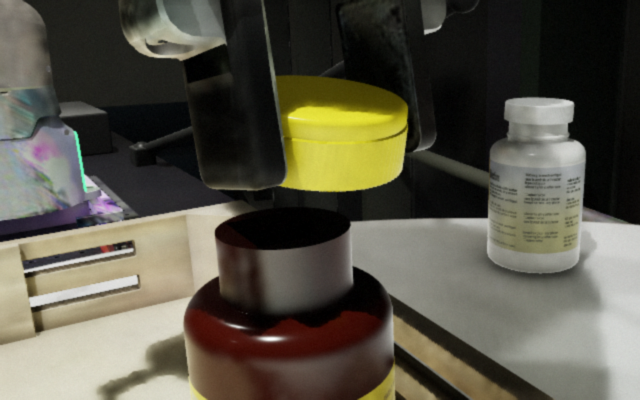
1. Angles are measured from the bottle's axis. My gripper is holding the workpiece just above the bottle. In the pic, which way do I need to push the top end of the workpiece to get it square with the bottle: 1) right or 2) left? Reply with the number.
2
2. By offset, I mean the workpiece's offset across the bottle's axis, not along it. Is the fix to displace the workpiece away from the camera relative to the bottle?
Yes
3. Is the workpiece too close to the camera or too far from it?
Too close
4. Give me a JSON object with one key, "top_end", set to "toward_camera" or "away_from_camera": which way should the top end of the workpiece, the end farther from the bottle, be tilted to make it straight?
{"top_end": "away_from_camera"}
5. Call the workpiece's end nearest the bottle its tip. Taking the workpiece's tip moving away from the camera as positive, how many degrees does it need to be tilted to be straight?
-8°
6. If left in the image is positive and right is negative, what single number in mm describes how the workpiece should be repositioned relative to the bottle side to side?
+8.1 mm
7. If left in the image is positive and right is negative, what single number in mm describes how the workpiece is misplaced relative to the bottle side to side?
-8.1 mm
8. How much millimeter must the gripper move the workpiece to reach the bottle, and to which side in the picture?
8.1 mm to the left
